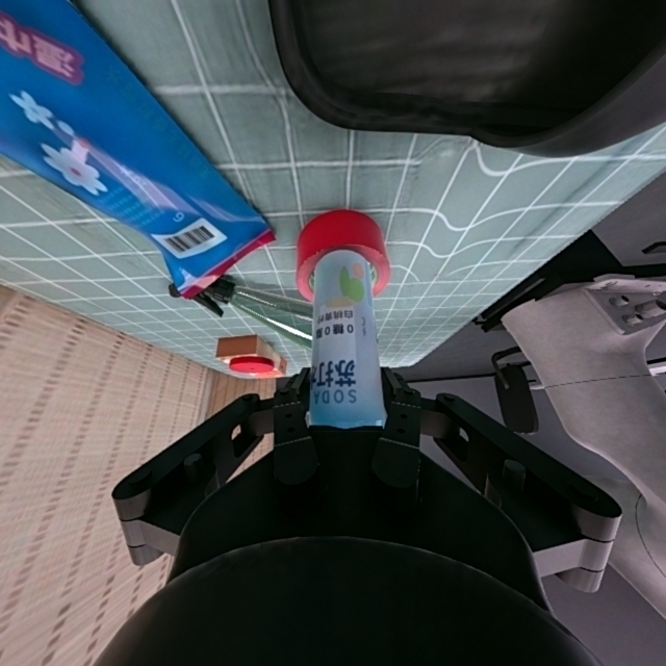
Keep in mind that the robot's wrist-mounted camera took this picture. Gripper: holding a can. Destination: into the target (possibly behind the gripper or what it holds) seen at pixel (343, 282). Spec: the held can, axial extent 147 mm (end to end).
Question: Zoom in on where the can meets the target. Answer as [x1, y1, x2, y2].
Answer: [140, 110, 460, 430]
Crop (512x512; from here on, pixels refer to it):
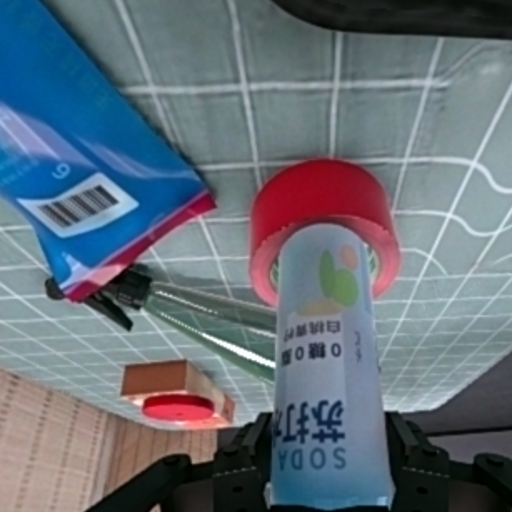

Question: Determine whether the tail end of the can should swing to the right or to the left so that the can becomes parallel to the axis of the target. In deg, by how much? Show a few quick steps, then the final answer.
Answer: Leading end at (323, 250)
50 mm back along its center line: (325, 325)
If it were straight, that would be at (331, 324)
The difference has a component of 6.1 px to the left
At about 1.89 px/mm, that's 6.1 / 1.89 = 3.2 mm
Its tail end leans asin(3.2 / 50) = 4° that way, so its leading end points to the right
=> right, 4 degrees

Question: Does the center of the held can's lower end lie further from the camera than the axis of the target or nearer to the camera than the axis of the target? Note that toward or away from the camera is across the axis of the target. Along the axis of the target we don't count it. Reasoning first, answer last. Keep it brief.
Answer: Leading end at (323, 250), target at (324, 276)
Gap along the axis ≈ 3.6 mm
Pushed straight in, it lands at (322, 246)
Its miss has a component of 30.3 px nearer to the camera
Scale that way ≈ 1.06 px/mm
Offset = 30.3 / 1.06 = 28.6 mm
=> nearer

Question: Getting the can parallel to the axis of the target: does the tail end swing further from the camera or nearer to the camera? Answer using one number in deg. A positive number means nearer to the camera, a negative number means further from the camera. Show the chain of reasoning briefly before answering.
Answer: If it were straight, the can would be seen about 48° from end-on
It's seen about 49° from end-on
Its tail end leans 49 - 48 = 1° further from the camera, so its leading end points nearer to the camera
=> 1
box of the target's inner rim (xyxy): [270, 235, 379, 306]
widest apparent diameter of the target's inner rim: 110 px
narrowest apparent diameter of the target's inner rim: 70 px
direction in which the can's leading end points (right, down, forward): [-0.01, -0.92, 0.38]
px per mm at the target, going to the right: 1.5
